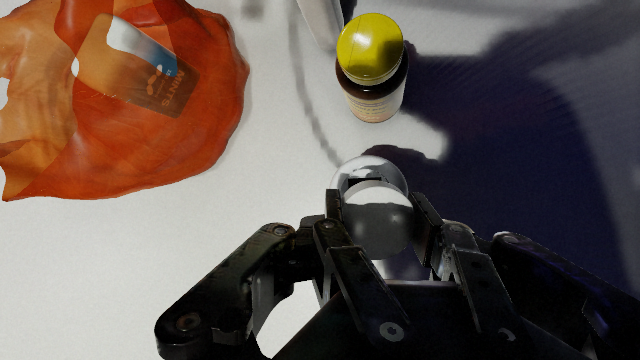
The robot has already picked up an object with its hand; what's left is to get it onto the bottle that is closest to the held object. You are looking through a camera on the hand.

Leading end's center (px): (371, 212)
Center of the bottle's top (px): (365, 194)
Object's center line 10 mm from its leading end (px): (374, 219)
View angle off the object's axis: 24°
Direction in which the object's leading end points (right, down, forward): [0.00, -0.27, 0.96]

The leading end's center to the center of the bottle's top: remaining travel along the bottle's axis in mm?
Unclear from nearly end-on: probably 14 to 35 mm. A side view would settle it.
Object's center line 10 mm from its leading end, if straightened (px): (370, 213)
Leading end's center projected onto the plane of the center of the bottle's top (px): (373, 209)
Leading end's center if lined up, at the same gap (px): (362, 194)

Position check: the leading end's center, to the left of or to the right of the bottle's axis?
Right

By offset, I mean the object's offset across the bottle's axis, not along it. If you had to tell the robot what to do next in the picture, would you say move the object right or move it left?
I'd say move it left.

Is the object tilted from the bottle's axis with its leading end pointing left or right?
Left

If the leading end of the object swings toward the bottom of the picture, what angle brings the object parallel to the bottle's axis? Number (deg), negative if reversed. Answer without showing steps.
18

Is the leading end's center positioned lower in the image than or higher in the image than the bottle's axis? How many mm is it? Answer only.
9.5 mm lower

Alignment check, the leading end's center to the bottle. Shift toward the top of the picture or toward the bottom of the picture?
Up
